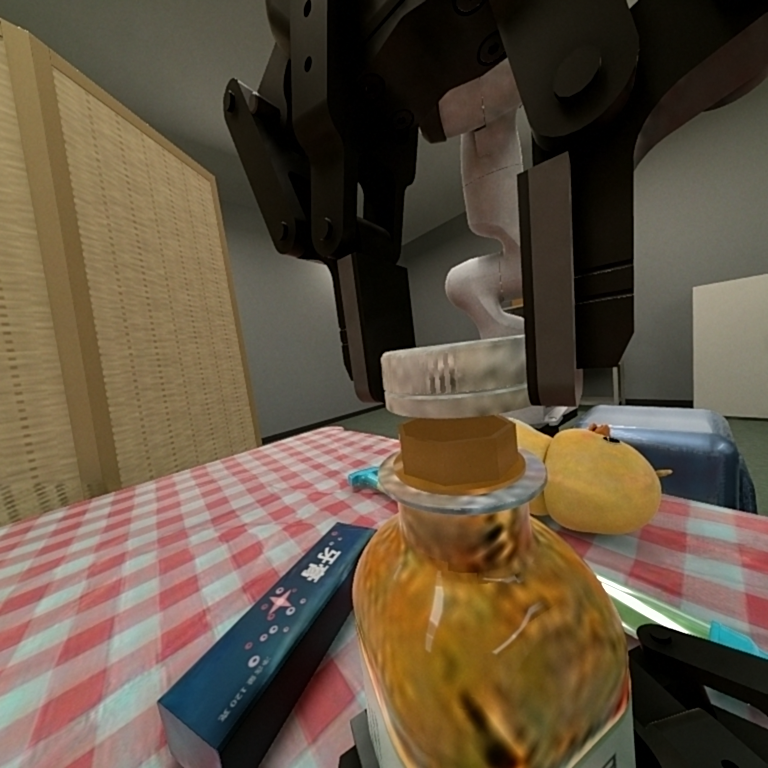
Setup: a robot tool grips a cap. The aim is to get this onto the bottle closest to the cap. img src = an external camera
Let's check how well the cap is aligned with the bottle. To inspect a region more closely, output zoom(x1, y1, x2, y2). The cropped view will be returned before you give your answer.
zoom(360, 270, 600, 510)
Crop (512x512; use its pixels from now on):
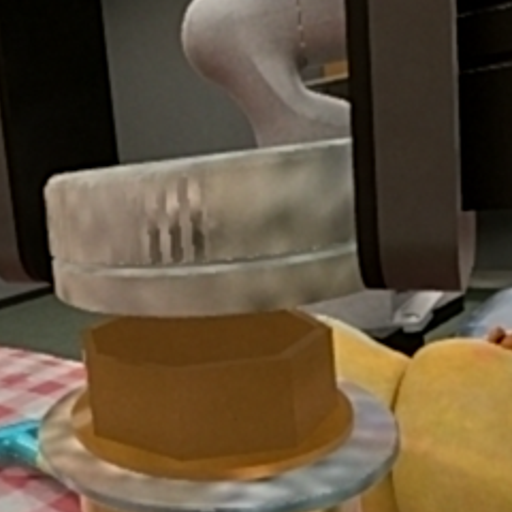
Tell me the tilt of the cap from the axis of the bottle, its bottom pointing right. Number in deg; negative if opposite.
0
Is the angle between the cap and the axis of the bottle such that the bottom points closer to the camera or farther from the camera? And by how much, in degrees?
0°
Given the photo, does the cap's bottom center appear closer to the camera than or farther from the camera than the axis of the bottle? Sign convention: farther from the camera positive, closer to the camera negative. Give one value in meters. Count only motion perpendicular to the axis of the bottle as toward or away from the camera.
-0.0045
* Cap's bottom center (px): (212, 275)
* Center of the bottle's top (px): (195, 328)
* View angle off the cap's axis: 79°
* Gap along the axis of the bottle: 0.0072 m
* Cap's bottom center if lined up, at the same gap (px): (189, 270)
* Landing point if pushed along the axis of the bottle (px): (218, 337)
